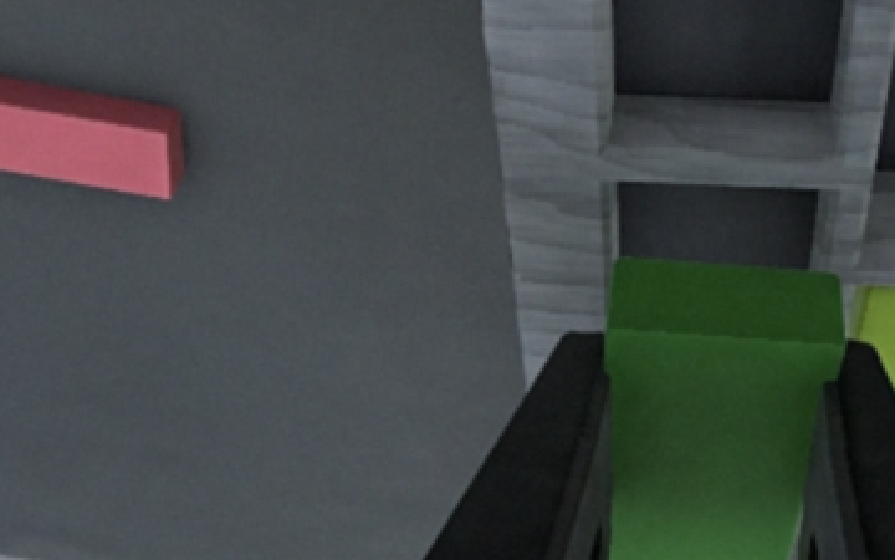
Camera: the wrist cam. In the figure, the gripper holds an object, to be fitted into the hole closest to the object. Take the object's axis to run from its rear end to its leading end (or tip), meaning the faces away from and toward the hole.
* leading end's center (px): [706, 407]
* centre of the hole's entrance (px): [712, 337]
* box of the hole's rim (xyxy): [606, 184, 836, 459]
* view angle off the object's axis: 57°
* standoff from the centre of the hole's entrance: 13.2 mm
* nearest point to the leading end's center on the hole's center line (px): [710, 449]
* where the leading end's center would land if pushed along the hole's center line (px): [709, 294]
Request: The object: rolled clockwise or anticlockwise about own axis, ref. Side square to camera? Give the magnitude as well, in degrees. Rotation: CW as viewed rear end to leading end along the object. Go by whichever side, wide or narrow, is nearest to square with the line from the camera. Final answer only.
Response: 4° clockwise
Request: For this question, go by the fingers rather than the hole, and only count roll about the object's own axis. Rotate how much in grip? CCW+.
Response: +2°
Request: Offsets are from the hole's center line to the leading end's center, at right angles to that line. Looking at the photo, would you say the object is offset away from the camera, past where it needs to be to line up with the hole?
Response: No
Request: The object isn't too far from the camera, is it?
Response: No, it isn't.
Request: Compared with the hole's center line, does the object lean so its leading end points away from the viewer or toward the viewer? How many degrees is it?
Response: 0°
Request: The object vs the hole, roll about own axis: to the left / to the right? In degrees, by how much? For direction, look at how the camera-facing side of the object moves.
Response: 3° right
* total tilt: 0°
